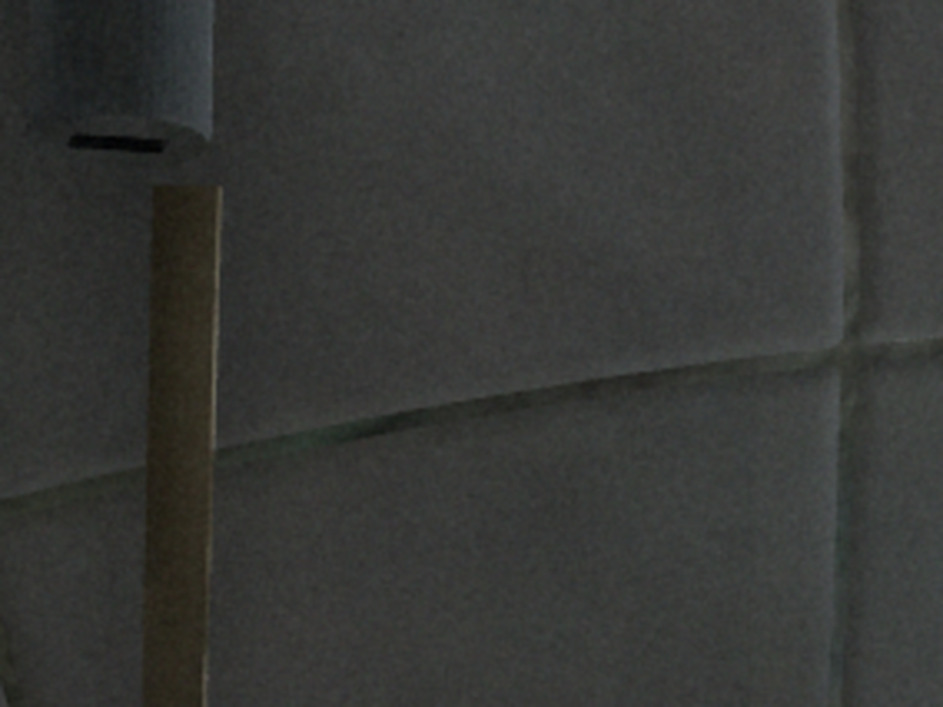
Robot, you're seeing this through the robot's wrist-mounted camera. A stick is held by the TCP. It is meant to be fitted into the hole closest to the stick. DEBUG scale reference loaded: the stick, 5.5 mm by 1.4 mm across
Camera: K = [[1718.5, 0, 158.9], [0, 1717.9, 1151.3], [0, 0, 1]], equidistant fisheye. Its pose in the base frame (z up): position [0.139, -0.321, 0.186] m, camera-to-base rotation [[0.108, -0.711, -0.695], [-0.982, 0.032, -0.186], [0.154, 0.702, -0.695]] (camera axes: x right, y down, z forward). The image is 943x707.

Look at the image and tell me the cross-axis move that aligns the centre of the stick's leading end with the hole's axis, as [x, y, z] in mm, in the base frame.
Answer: [-0.8, 5.4, -1.5]
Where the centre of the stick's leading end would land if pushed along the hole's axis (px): (187, 142)
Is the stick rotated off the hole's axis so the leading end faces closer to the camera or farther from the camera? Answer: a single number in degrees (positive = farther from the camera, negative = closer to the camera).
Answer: -12
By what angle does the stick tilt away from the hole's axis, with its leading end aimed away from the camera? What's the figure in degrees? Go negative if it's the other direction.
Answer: -12
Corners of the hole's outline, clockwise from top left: (72, 133), (171, 140), (161, 153), (65, 147)
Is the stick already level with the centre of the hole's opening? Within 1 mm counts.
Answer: No
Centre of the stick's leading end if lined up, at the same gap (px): (116, 186)
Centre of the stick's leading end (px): (186, 185)
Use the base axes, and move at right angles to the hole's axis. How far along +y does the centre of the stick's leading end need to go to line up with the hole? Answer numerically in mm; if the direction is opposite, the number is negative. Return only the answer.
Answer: 5.4
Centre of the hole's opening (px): (117, 143)
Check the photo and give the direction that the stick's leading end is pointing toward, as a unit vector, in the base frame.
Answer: [0.96, 0.04, -0.29]
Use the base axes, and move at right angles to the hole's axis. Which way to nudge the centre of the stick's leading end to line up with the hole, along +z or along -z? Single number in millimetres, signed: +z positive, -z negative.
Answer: -1.5
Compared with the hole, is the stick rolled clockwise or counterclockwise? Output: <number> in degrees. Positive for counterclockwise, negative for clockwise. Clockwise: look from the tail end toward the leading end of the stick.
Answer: 25
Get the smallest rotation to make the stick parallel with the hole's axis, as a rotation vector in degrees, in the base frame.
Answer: [-1, 12, -2]
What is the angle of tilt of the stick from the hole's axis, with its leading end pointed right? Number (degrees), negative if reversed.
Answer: 0
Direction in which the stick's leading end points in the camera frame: [0.02, -0.88, -0.47]
